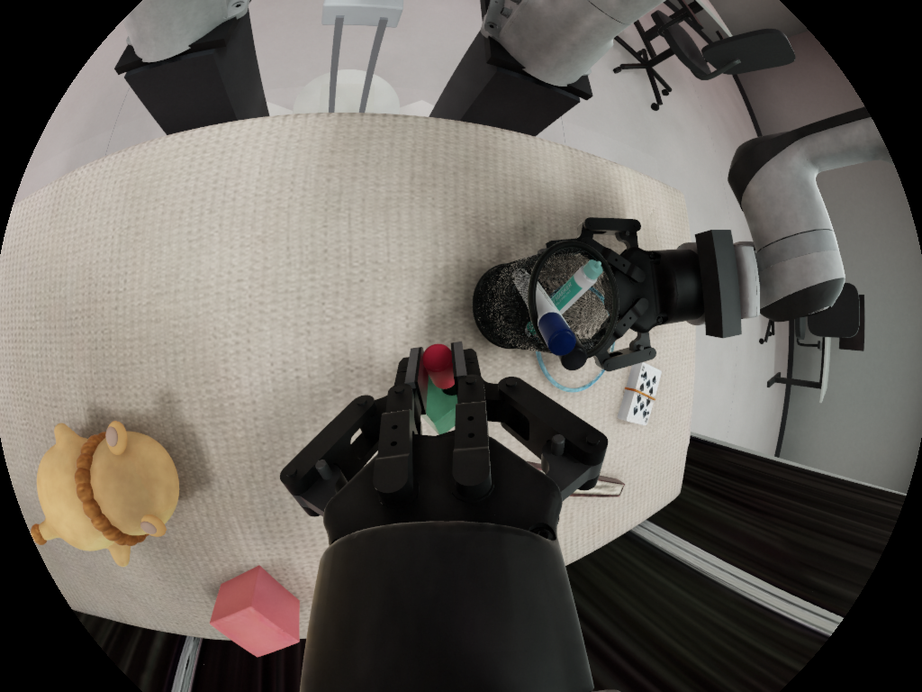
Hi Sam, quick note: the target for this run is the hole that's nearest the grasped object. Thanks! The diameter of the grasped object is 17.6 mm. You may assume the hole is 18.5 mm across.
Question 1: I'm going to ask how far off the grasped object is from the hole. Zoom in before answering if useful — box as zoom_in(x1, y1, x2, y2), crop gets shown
zoom_in(410, 320, 510, 420)
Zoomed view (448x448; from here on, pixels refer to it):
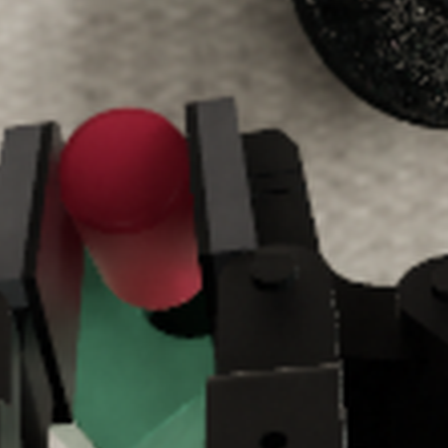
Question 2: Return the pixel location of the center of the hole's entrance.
(191, 283)
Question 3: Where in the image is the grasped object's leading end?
(157, 256)
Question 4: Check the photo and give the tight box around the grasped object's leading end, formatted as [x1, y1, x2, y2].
[100, 201, 216, 312]
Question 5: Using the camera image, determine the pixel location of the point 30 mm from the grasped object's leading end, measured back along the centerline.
(127, 179)
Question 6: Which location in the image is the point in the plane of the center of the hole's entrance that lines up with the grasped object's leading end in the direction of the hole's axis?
(167, 290)
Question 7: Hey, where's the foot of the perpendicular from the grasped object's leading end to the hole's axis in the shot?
(183, 248)
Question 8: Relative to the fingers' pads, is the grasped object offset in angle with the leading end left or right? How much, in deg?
right, 1°
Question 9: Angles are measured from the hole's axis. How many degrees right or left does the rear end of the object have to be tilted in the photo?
2° right.
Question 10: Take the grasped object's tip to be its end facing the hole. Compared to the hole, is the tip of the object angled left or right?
Right.
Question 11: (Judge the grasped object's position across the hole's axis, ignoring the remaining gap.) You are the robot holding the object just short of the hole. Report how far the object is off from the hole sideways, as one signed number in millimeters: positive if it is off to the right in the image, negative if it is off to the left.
-4 mm
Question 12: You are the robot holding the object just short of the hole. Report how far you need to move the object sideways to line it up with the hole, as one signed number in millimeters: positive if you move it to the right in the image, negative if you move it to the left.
+4 mm
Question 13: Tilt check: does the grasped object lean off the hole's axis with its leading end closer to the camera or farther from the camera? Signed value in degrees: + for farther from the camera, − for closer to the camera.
4
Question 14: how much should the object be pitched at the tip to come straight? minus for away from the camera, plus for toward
+4°
